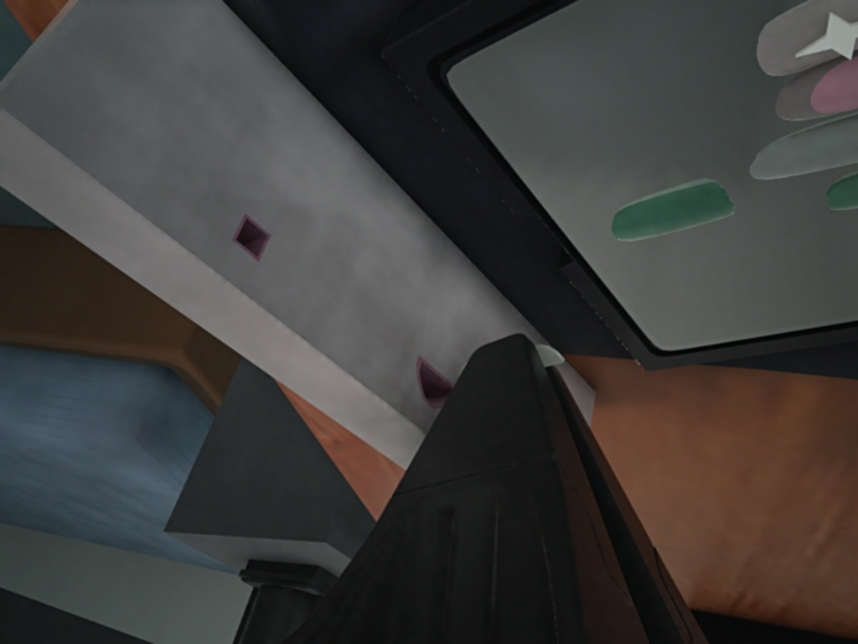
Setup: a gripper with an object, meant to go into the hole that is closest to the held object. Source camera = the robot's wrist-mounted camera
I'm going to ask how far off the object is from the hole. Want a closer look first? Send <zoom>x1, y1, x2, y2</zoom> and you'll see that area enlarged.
<zoom>390, 300, 640, 550</zoom>
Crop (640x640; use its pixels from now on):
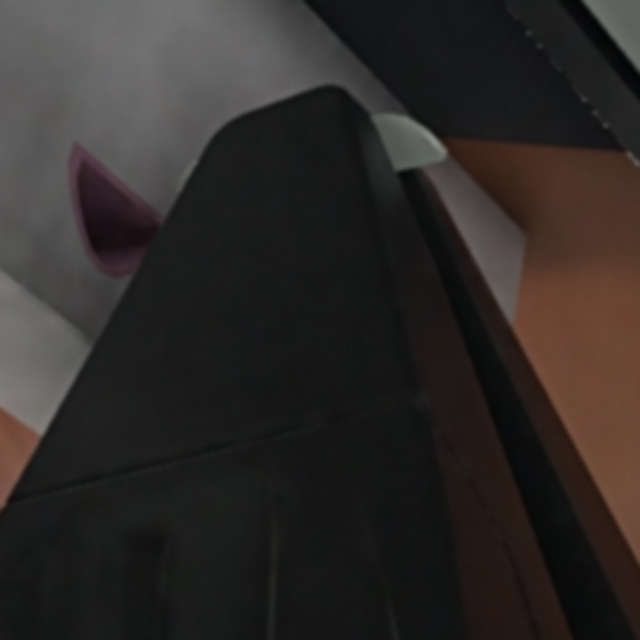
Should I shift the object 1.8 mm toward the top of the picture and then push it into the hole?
Not yet. That move goes the wrong way. Shift the object 1.8 mm toward the bottom of the picture. Then guide it straight in.
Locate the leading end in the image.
[183, 191]
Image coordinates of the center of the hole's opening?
[112, 227]
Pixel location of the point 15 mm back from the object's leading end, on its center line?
[352, 159]
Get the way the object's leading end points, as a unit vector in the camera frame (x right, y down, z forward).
[-0.76, 0.19, 0.62]
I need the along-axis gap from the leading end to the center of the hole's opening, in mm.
7.4
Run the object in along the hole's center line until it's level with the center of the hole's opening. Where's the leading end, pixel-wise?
[108, 204]
